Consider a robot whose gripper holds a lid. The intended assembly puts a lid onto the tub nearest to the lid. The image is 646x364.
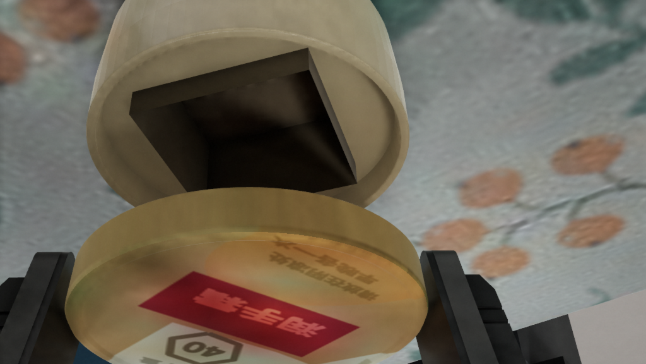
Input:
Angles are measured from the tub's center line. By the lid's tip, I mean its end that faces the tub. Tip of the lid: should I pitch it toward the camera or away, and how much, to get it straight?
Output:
Away, 2°
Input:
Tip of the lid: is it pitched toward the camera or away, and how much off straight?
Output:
Toward, 2°
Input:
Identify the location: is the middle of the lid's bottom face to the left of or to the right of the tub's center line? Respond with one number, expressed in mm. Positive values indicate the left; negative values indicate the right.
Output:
0
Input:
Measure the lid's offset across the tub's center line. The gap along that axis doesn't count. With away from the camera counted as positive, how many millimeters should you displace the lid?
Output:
-20 mm
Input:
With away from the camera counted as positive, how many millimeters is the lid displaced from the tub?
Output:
20 mm
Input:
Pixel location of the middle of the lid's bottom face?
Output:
(251, 284)
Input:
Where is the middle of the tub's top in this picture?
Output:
(250, 152)
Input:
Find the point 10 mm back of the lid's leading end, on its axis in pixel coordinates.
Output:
(250, 326)
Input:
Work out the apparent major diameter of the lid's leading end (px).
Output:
346
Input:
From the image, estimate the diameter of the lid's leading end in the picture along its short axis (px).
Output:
165
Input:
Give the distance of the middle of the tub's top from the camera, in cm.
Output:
15.8 cm
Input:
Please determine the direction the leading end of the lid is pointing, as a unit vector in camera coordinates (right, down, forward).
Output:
[-0.05, -0.81, 0.58]
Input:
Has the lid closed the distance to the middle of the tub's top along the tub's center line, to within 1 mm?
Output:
no
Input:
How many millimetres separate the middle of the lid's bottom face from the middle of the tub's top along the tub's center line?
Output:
21 mm
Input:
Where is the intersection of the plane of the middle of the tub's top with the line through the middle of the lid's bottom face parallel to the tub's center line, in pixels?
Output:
(252, 206)
